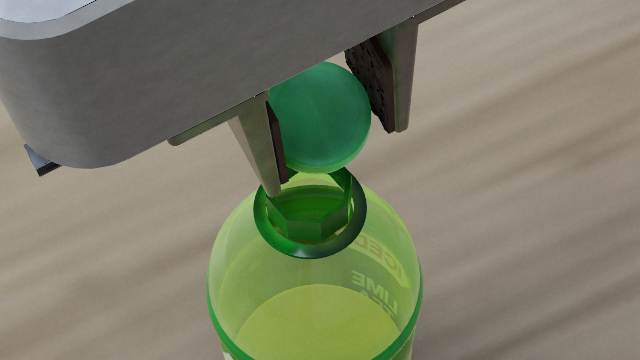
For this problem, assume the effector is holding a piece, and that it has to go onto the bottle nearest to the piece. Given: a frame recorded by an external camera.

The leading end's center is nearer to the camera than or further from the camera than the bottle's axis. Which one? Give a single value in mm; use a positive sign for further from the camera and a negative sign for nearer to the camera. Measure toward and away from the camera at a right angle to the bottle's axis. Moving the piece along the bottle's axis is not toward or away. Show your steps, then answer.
Leading end at (315, 122), bottle at (308, 185)
Gap along the axis ≈ 14.6 mm
Pushed straight on, it lands at (316, 148)
Its miss has a component of 36.2 px further from the camera
Scale that way ≈ 3.13 px/mm
Offset = 36.2 / 3.13 = 11.6 mm
Final answer: 11.6
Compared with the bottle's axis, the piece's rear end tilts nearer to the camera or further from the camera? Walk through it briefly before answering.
Leading end at (315, 122)
10 mm back along its center line: (316, 115)
If it were straight, that would be at (314, 104)
The difference has a component of 10.4 px nearer to the camera
At about 3.18 px/mm, that's 10.4 / 3.18 = 3.3 mm
Its rear end leans asin(3.3 / 10) = 19° that way, so its leading end points further from the camera
Final answer: nearer
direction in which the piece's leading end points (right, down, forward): [-0.03, 0.16, 0.99]
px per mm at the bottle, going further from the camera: 3.2
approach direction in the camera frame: [0.02, 0.48, 0.88]
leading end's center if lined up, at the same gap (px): (307, 159)
